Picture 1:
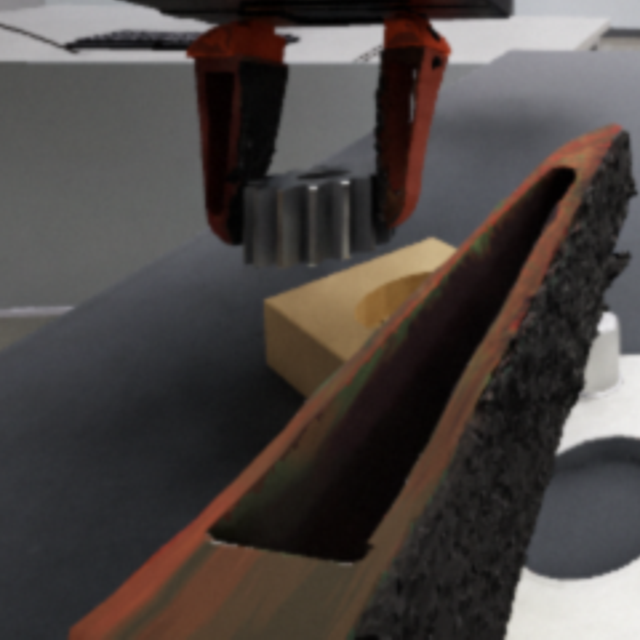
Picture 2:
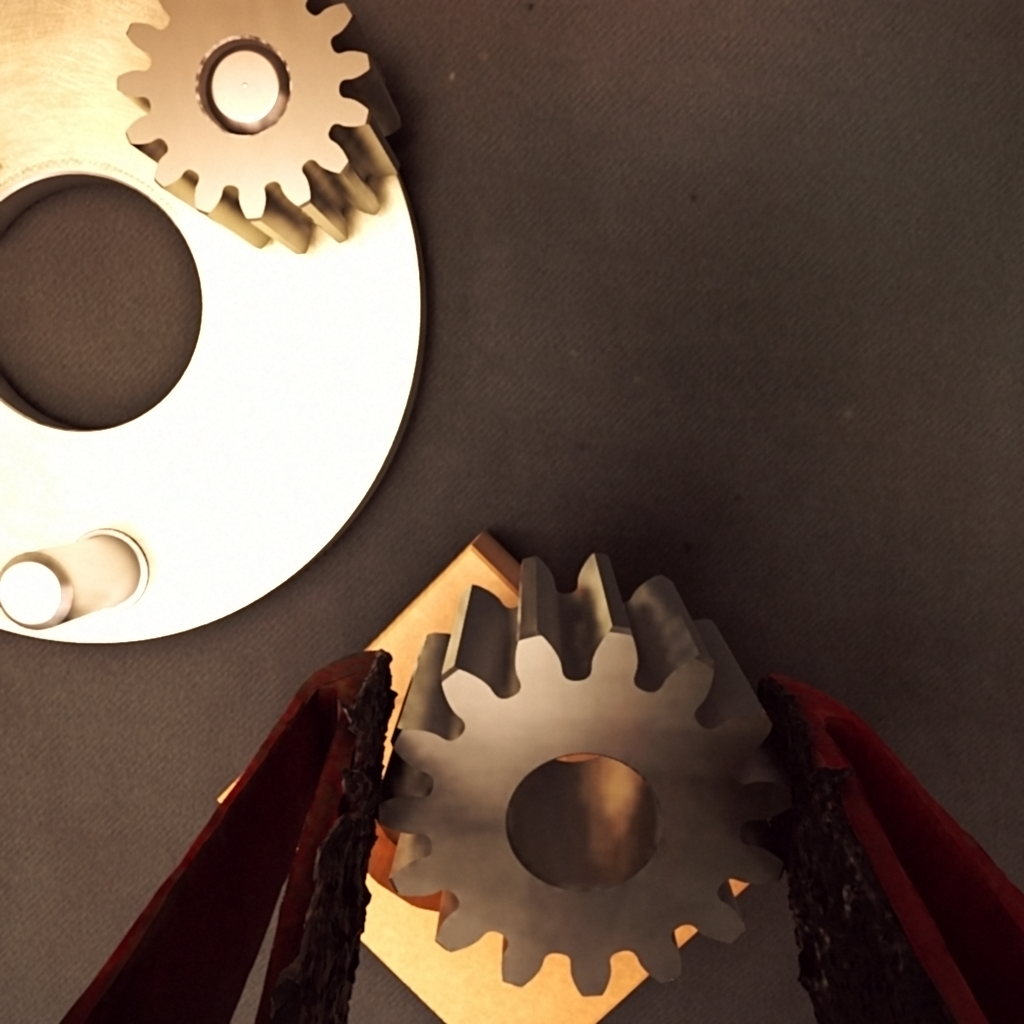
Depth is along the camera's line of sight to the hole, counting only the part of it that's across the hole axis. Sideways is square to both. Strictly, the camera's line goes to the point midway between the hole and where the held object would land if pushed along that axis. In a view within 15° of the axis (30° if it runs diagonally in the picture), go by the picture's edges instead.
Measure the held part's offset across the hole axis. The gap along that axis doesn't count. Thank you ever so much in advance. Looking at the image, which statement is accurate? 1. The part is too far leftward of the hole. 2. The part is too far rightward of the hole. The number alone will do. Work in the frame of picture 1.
1
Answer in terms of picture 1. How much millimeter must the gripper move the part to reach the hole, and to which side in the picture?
29.0 mm to the right
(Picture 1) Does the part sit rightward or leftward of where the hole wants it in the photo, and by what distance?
Leftward, 29.0 mm
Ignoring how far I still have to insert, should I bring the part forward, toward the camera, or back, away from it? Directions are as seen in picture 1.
I should bring it back.
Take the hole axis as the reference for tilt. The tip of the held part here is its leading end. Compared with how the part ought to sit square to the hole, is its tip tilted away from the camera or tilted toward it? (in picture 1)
Toward it
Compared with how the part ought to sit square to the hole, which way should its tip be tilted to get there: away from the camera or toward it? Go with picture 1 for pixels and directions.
Away from the camera
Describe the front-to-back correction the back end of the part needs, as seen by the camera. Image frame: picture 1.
Leaning toward the camera
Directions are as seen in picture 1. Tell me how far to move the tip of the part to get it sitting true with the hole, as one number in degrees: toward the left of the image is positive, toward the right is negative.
-2°
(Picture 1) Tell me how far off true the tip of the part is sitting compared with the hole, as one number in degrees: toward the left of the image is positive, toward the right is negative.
2°
